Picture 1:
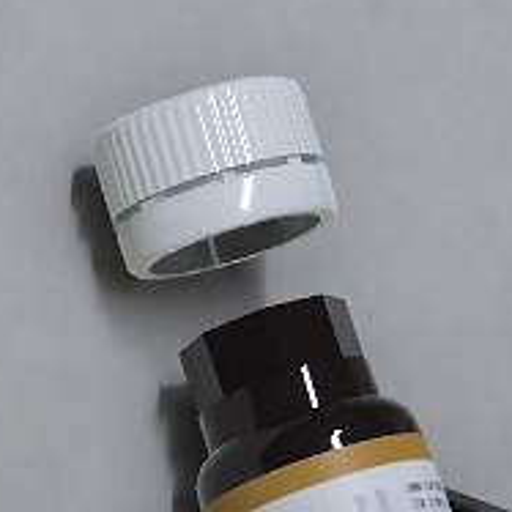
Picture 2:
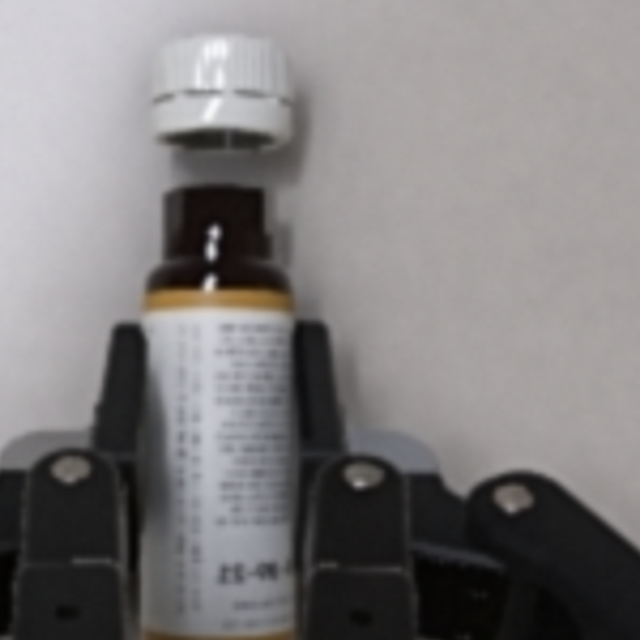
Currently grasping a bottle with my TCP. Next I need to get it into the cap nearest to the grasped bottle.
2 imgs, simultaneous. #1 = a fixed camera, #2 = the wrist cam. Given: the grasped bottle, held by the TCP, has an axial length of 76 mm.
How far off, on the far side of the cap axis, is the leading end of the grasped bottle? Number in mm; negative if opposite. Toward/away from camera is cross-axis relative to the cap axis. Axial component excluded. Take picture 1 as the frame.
0

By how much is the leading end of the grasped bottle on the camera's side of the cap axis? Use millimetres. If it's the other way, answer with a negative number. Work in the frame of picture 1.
0
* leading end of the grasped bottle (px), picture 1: (261, 325)
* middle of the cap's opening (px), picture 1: (234, 244)
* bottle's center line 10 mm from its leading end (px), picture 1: (292, 416)
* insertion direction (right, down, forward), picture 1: [-0.29, -0.93, 0.20]
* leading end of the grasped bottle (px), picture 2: (219, 194)
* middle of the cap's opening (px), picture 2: (221, 140)
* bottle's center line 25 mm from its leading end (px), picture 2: (218, 351)
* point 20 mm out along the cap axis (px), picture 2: (219, 263)
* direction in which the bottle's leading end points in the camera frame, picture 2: [0.00, -0.99, 0.17]
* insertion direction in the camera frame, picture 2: [0.01, -0.99, 0.13]
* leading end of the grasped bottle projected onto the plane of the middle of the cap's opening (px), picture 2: (220, 139)
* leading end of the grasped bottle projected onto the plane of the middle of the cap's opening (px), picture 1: (235, 243)
